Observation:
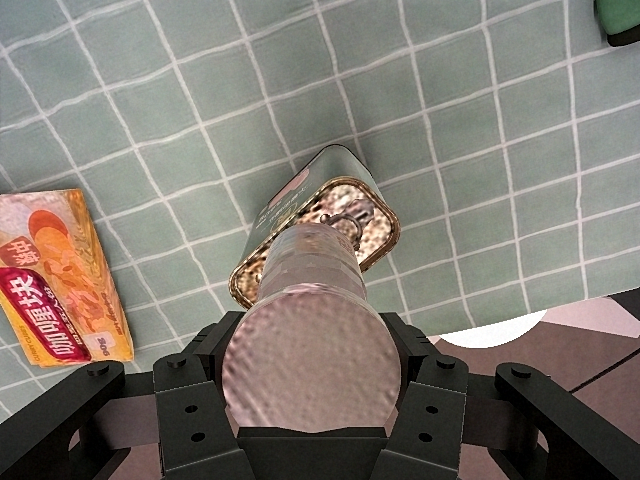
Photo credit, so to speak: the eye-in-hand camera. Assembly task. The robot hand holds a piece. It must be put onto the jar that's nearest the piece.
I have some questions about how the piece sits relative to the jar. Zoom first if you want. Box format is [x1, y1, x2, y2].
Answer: [150, 150, 460, 460]
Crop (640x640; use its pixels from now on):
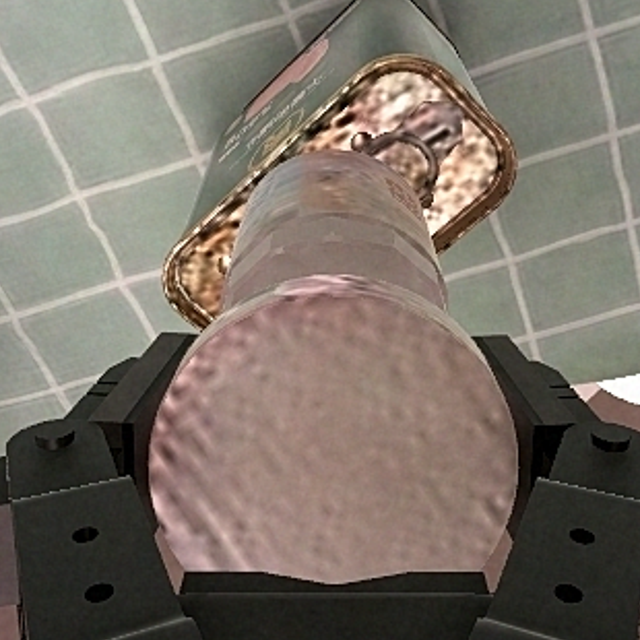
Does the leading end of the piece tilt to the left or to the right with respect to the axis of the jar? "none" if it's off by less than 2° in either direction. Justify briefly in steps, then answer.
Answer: Leading end at (334, 439)
10 mm back along its center line: (334, 471)
If it were straight, that would be at (334, 487)
The difference has a component of 0.2 px to the left
At about 6.78 px/mm, that's 0.2 / 6.78 = 0.0 mm
Its rear end leans asin(0.0 / 10) = 0° that way
Final answer: none
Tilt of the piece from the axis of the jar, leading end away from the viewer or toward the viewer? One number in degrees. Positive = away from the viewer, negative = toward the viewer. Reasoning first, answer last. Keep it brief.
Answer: If it were straight, the piece would be seen about 42° from end-on
It's seen about 26° from end-on
Its rear end leans 42 - 26 = 16° toward the viewer, so its leading end points away from the viewer
Final answer: 16
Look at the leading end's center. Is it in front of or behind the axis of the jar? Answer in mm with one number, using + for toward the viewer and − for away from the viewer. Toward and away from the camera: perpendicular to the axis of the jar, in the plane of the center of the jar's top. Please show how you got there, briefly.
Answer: Leading end at (334, 439), jar at (334, 337)
Gap along the axis ≈ 40.8 mm
Pushed straight on, it lands at (333, 298)
Its miss has a component of 39.1 px toward the viewer
Scale that way ≈ 4.06 px/mm
Offset = 39.1 / 4.06 = 9.6 mm
Final answer: 9.6
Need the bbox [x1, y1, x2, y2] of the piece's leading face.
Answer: [162, 273, 505, 595]
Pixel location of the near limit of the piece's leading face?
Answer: (333, 273)
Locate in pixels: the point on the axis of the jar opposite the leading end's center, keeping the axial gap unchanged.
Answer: (335, 485)
